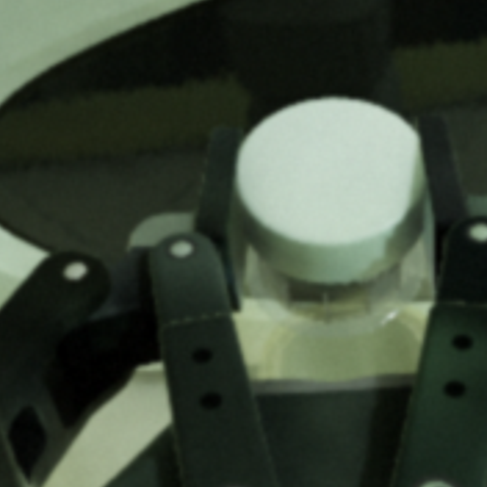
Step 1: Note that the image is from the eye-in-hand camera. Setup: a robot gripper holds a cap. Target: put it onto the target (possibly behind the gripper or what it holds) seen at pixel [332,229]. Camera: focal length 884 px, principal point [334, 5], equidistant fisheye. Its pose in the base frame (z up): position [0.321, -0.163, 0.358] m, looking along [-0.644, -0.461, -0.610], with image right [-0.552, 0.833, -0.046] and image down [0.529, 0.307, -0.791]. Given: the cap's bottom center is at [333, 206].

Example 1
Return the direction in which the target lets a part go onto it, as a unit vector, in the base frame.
[0.00, 0.00, -1.00]
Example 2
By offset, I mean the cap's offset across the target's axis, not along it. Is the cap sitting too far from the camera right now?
Yes
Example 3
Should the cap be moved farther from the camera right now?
No
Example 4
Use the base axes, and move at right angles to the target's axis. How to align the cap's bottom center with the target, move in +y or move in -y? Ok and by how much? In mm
+y, 2 mm
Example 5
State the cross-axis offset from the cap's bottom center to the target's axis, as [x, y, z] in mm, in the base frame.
[4.2, 2.3, 0.0]
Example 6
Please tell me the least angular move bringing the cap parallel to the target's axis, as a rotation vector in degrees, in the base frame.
[1, 0, 0]
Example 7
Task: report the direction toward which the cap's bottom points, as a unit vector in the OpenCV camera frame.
[0.04, 0.79, 0.62]
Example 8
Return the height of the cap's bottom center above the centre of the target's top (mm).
2 mm
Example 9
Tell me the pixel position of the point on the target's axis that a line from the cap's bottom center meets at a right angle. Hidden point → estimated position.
[331, 223]
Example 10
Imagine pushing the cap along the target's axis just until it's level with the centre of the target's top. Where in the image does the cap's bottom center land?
[333, 211]
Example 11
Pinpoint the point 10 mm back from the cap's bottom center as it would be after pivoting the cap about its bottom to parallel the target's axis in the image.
[331, 175]
